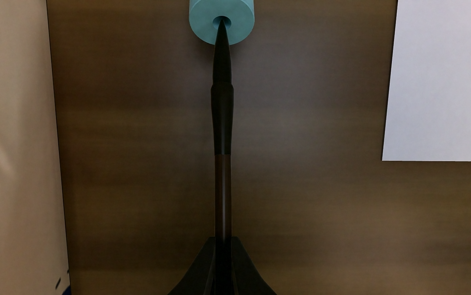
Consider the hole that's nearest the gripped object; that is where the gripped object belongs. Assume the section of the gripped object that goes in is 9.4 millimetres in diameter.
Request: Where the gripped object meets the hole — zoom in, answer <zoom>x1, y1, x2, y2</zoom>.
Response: <zoom>180, 0, 280, 100</zoom>
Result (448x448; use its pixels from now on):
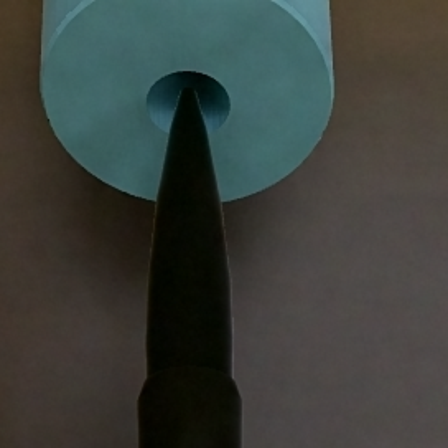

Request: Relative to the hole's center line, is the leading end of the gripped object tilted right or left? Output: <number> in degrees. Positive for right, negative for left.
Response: +0.1

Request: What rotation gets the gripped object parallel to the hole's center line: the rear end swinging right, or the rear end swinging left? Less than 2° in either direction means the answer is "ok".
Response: ok

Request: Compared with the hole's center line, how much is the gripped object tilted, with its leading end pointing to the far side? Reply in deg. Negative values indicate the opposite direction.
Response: -5.2

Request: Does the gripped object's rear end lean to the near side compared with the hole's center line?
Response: No

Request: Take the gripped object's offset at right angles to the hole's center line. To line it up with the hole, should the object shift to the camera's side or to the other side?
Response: the other side
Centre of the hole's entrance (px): (188, 105)
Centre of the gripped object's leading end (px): (188, 88)
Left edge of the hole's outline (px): (145, 104)
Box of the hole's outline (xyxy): [145, 71, 230, 137]
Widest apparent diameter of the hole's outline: 84 px
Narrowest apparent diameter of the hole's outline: 66 px
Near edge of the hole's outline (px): (187, 70)
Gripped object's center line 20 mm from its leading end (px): (189, 241)
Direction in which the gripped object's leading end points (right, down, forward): [-0.02, -0.98, 0.19]
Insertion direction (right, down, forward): [-0.02, -0.96, 0.28]
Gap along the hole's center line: 1.8 mm
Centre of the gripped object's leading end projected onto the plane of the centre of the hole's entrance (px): (187, 76)
